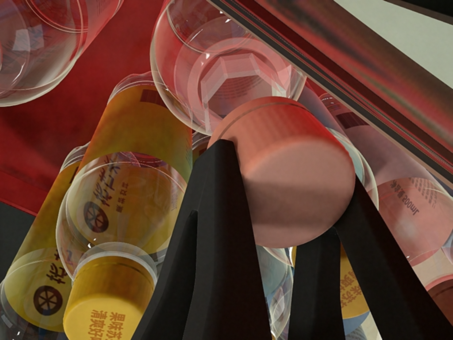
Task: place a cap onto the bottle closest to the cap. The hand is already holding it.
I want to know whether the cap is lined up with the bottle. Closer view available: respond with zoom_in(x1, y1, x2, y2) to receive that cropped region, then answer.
zoom_in(130, 50, 340, 260)
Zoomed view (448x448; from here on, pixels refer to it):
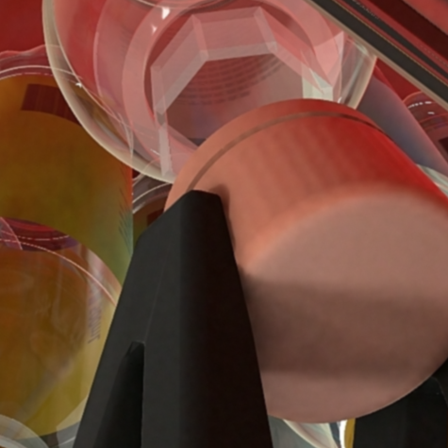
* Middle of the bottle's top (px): (245, 132)
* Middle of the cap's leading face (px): (285, 218)
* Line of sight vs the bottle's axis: 22°
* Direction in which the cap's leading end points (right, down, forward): [-0.28, -0.51, 0.81]
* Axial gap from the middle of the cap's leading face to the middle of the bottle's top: 15.5 mm
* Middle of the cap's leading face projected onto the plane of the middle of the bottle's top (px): (268, 165)
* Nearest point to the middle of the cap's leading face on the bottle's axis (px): (260, 182)
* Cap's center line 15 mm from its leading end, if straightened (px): (305, 282)
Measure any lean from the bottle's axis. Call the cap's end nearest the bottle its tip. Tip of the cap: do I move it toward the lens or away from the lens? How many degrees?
Away from the lens, 8°
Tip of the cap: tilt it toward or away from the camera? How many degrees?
Away, 8°
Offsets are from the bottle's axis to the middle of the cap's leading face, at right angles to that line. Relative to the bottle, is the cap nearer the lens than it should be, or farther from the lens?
Farther
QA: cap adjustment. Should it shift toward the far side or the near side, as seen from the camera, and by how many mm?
Near side, 5.4 mm
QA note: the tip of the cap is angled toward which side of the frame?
Left
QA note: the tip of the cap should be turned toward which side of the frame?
Right
